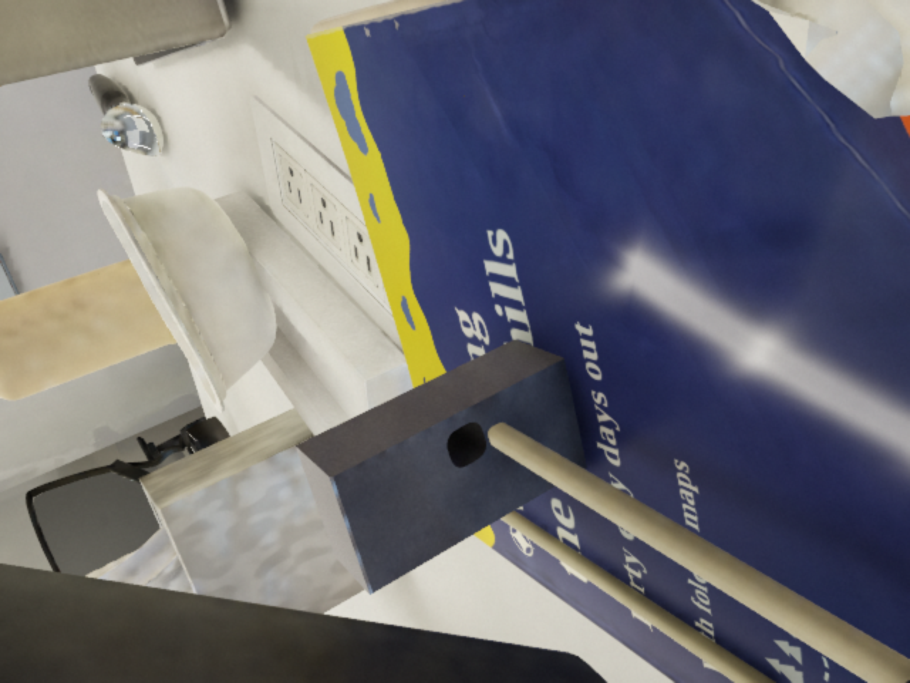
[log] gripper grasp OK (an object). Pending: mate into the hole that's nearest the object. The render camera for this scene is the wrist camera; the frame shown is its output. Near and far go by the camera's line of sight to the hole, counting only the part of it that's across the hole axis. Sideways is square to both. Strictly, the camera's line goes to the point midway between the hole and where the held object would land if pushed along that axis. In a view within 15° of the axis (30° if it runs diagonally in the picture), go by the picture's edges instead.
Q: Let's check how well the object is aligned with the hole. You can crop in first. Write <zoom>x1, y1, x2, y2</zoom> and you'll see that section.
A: <zoom>410, 330, 590, 510</zoom>
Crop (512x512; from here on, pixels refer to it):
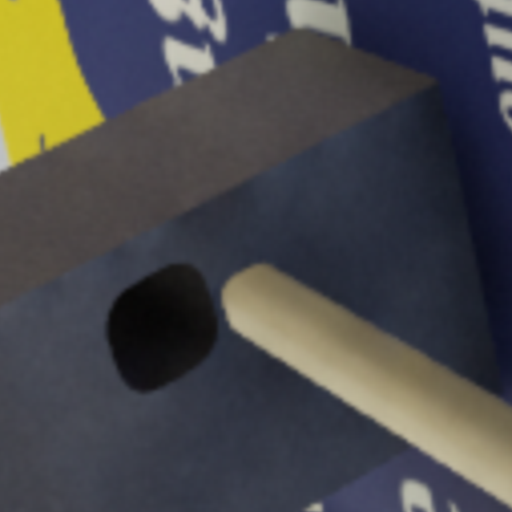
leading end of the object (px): (252, 297)
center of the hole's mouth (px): (162, 327)
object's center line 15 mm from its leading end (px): (347, 355)
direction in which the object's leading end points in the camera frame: [-0.43, -0.19, 0.88]
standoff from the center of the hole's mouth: 8.2 mm
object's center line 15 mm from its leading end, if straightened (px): (363, 360)
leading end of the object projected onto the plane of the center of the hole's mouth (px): (197, 266)
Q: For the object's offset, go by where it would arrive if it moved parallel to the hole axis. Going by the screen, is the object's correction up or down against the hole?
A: The correction is down on the screen.
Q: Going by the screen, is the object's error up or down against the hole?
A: The error is up on the screen.
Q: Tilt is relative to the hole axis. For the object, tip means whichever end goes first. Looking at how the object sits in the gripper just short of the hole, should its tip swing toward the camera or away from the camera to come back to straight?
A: Its tip should swing 6° toward the camera.
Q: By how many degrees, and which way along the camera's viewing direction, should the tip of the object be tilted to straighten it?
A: 6° toward the camera
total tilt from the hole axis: 6°
